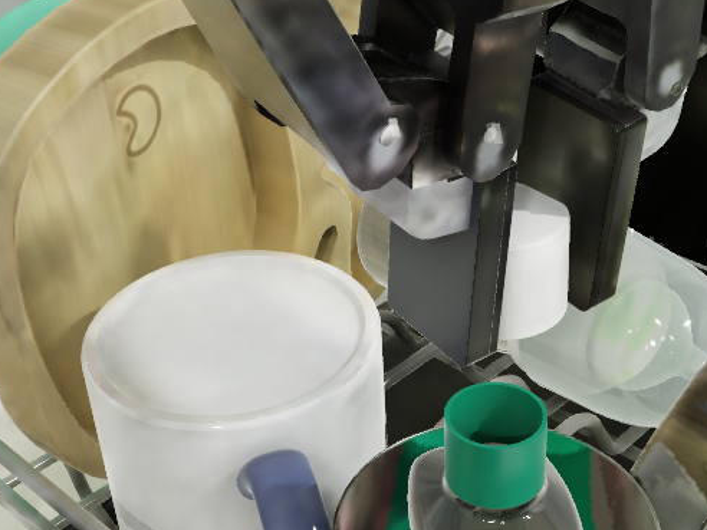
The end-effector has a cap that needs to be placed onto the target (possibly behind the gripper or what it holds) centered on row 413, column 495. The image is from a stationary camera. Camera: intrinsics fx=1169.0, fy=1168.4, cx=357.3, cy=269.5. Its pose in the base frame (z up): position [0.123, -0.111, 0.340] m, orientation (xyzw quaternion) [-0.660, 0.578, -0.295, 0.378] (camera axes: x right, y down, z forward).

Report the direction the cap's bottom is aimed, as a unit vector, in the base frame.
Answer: [-0.01, -0.02, -1.00]
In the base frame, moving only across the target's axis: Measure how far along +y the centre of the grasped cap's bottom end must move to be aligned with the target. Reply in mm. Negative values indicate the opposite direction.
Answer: +1
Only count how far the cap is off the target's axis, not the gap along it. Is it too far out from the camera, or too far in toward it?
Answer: Too far in toward the camera, 7 mm.
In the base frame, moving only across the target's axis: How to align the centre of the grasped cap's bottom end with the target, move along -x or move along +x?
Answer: +x
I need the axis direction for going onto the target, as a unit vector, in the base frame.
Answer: [0.00, 0.00, -1.00]
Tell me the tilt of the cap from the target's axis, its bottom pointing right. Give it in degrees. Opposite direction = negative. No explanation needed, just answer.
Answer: +1
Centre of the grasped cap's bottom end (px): (499, 302)
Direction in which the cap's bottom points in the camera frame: [0.06, 0.84, 0.53]
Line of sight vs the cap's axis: 56°
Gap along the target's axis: 32 mm
